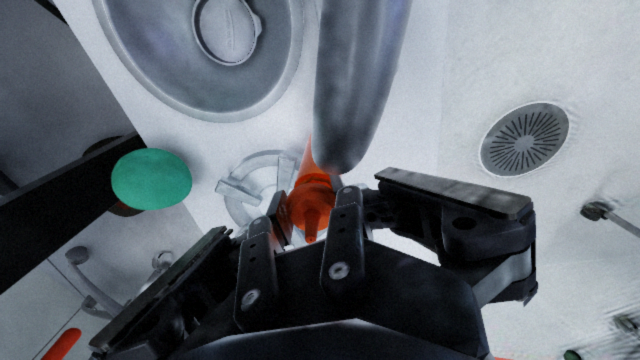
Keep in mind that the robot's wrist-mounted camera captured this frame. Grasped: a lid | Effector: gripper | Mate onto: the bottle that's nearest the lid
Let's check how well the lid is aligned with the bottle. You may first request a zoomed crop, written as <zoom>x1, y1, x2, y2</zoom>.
<zoom>260, 150, 370, 260</zoom>
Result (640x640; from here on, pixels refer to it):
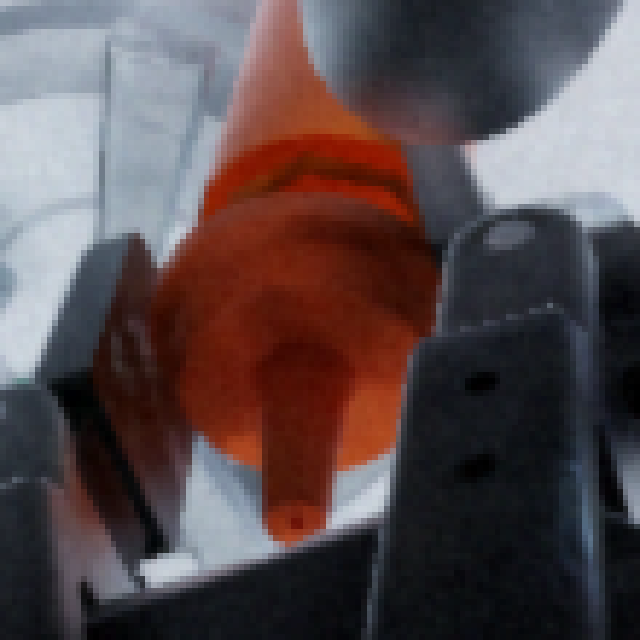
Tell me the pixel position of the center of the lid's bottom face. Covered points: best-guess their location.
[305, 315]
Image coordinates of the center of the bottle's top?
[329, 266]
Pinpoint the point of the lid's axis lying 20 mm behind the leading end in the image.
[308, 437]
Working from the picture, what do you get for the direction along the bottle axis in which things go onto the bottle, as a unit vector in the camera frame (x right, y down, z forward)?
[0.05, -0.53, 0.85]
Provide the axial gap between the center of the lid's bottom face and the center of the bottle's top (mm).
13.7
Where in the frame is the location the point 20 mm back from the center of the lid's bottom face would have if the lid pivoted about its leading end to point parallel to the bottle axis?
[290, 437]
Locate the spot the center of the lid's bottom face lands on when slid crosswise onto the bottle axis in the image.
[322, 336]
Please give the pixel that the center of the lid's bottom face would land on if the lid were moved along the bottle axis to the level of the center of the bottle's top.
[313, 246]
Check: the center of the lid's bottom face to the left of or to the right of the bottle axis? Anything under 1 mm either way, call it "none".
Left
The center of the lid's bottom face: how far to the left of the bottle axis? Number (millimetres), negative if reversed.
2.2
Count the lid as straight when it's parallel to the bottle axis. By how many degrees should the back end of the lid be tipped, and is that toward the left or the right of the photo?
5.1°, toward the left.
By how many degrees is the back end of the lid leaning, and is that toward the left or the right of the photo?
5.1°, toward the right.
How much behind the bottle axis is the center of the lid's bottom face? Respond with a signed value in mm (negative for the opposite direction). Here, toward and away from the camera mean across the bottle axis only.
-2.8
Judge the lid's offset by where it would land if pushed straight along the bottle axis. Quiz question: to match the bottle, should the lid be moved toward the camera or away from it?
Away from it
